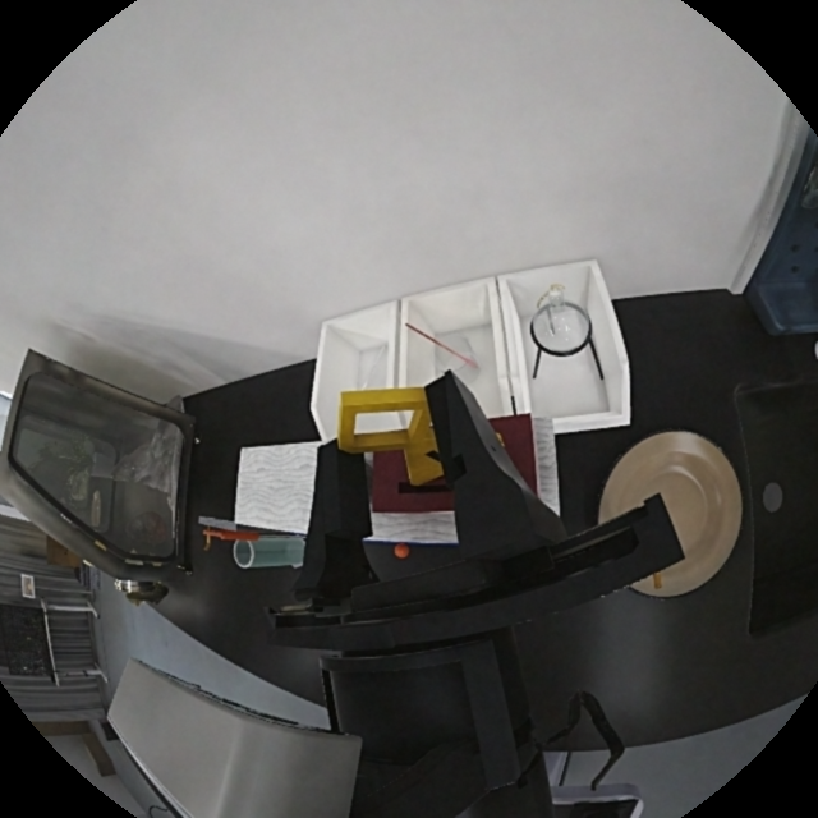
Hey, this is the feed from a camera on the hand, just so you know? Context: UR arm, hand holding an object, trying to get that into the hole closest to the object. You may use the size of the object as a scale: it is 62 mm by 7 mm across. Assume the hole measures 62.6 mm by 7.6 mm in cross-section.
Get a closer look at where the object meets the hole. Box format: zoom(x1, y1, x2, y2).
zoom(240, 230, 570, 560)
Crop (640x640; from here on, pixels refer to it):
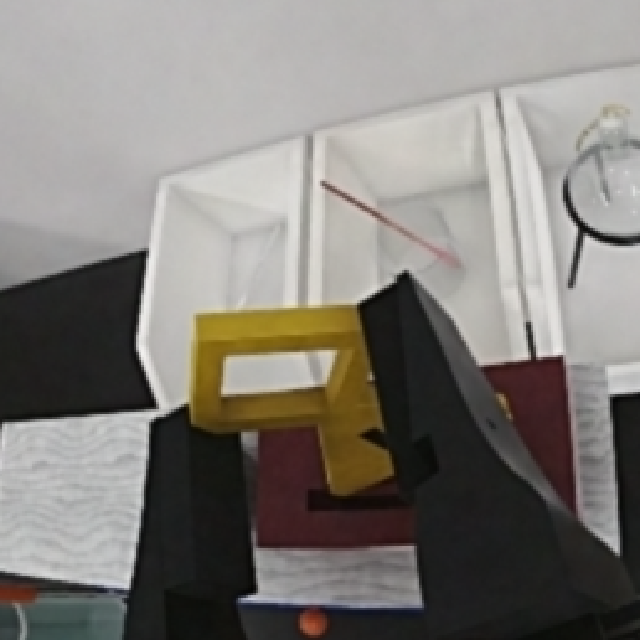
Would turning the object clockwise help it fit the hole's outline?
Yes.
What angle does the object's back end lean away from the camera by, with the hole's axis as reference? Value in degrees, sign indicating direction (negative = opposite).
10
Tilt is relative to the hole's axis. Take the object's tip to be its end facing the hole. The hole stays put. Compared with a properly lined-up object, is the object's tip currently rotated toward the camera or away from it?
The tip is rotated 10° toward the camera.
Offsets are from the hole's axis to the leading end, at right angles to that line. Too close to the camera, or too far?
Too close.
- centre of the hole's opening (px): [395, 495]
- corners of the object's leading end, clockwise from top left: [339, 478], [506, 400], [514, 420], [343, 497]
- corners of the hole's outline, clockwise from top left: [306, 489], [493, 476], [494, 501], [306, 511]
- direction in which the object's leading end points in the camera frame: [0.55, 0.36, 0.75]
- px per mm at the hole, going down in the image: 3.2
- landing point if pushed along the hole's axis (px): [426, 454]
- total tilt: 10°
